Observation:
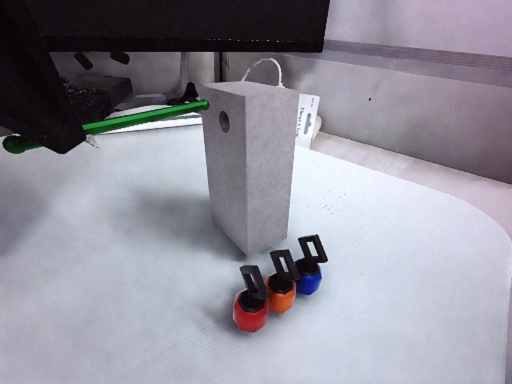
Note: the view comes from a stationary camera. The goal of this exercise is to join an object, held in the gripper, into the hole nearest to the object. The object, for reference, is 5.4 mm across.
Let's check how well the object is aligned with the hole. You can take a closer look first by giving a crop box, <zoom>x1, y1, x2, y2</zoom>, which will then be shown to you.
<zoom>140, 60, 250, 170</zoom>
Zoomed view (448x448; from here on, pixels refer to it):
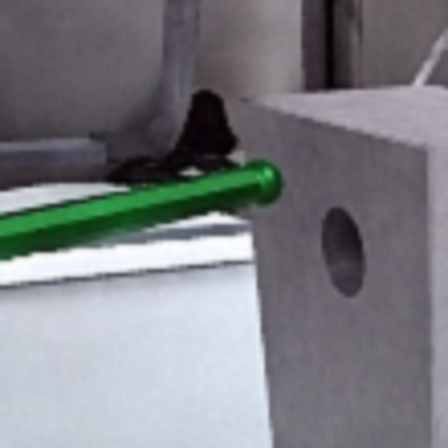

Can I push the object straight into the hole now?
Not yet. Tilt the object's rear end 5° toward the top of the picture and 16° to the far side, pivoting on its leading end. Shift the object 9 mm toward the bottom of the picture. Then slide it straight in.
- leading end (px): (277, 179)
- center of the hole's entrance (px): (342, 252)
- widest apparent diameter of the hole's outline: 92 px
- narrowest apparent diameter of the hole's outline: 40 px
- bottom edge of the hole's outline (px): (350, 297)
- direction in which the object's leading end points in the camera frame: [0.62, -0.39, 0.68]
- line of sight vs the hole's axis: 63°
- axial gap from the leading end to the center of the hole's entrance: 6 mm
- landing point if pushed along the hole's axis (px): (322, 174)
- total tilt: 17°
